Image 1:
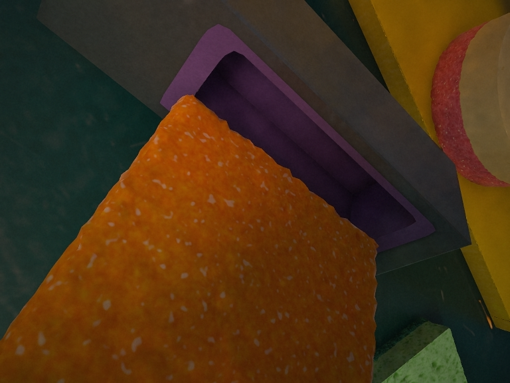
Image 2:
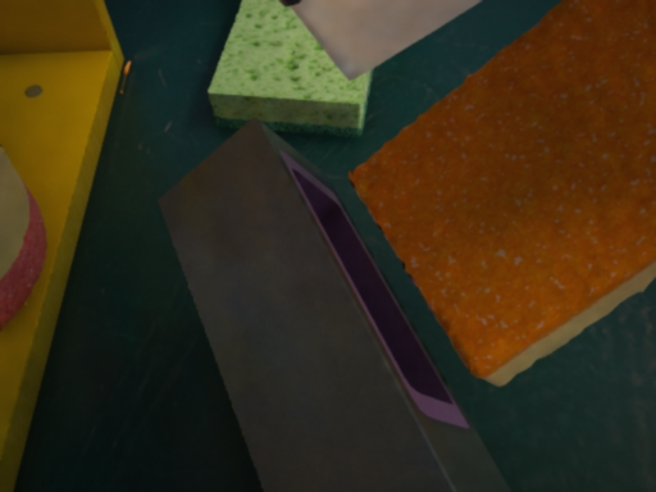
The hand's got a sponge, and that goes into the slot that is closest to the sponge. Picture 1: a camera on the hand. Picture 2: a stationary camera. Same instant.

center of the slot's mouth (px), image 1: [302, 167]
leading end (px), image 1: [270, 189]
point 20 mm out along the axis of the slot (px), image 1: [290, 217]
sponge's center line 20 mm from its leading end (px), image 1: [252, 245]
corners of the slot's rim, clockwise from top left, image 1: [233, 45], [419, 221], [349, 249], [178, 110]
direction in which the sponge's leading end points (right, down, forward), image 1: [0.25, -0.69, 0.67]
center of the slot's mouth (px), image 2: [367, 279]
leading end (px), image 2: [416, 277]
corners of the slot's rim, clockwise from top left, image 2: [289, 165], [337, 202], [455, 408], [410, 388]
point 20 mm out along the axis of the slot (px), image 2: [427, 234]
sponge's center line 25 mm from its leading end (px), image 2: [493, 220]
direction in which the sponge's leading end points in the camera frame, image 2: [-0.77, 0.60, 0.23]
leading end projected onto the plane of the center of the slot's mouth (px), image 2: [385, 300]
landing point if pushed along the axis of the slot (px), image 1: [277, 166]
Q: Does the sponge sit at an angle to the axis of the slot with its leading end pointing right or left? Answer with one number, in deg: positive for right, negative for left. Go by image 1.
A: 0
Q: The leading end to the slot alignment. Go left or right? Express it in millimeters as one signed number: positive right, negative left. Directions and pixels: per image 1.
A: 7
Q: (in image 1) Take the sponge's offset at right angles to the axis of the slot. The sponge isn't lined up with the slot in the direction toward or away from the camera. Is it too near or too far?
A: Too far
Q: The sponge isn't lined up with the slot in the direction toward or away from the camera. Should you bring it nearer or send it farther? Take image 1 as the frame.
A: Nearer
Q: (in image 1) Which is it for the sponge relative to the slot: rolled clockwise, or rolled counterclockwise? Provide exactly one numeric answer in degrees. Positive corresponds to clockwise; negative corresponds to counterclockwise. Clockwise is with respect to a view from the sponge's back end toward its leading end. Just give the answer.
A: -2
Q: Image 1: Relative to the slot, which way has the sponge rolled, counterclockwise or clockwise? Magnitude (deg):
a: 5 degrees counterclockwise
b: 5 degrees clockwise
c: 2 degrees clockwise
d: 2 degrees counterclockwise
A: d
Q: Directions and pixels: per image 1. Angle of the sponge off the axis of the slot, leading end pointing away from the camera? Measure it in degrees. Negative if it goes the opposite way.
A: -1
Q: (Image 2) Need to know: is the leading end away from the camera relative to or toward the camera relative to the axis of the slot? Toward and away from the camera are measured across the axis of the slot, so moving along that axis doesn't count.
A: away
